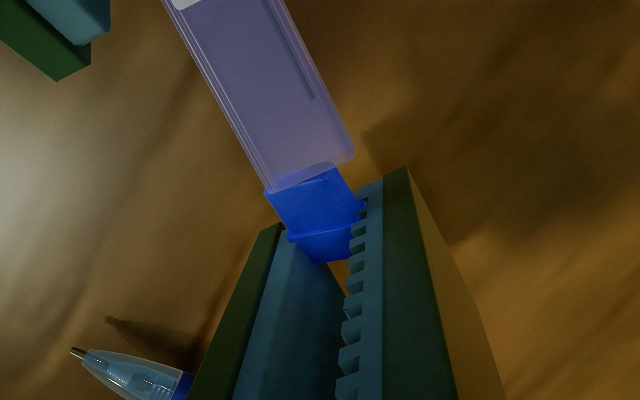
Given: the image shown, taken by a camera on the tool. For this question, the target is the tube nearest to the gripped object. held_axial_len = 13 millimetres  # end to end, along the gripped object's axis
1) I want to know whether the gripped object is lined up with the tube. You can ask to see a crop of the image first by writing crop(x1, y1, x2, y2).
crop(190, 90, 400, 300)
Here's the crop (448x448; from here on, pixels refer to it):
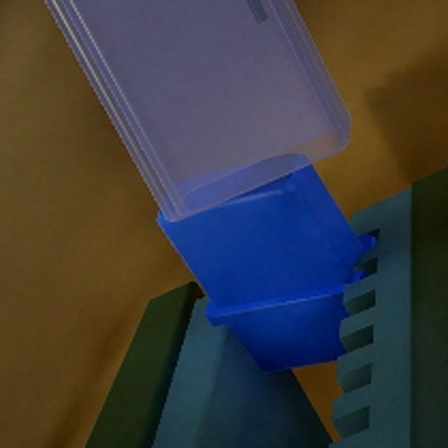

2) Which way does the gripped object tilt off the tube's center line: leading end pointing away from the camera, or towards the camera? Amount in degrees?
Towards, 13 degrees

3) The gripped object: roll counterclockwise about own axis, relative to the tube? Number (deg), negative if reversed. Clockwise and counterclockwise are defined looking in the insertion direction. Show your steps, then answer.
Across its leading end, its midline runs from (159, 200) to (299, 166)
Matched to the tube, that would run from (154, 217) to (302, 150)
So it's rolled about 19° counterclockwise
Answer: 19

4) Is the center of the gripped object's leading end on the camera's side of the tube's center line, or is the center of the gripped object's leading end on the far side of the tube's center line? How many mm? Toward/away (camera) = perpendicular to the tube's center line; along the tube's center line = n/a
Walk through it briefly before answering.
Leading end at (227, 184), tube at (261, 171)
Gap along the axis ≈ 0.9 mm
Pushed straight in, it lands at (220, 171)
Its miss has a component of 19.5 px away from the camera
Scale that way ≈ 5.13 px/mm
Offset = 19.5 / 5.13 = 3.8 mm
Answer: Far side, 3.8 mm

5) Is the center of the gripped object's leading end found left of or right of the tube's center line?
Left

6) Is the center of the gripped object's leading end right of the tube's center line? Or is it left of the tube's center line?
Left

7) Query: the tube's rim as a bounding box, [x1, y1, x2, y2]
[177, 124, 343, 219]

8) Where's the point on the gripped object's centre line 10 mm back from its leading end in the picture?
(308, 307)

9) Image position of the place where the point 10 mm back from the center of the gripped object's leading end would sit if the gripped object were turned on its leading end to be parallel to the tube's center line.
(305, 330)
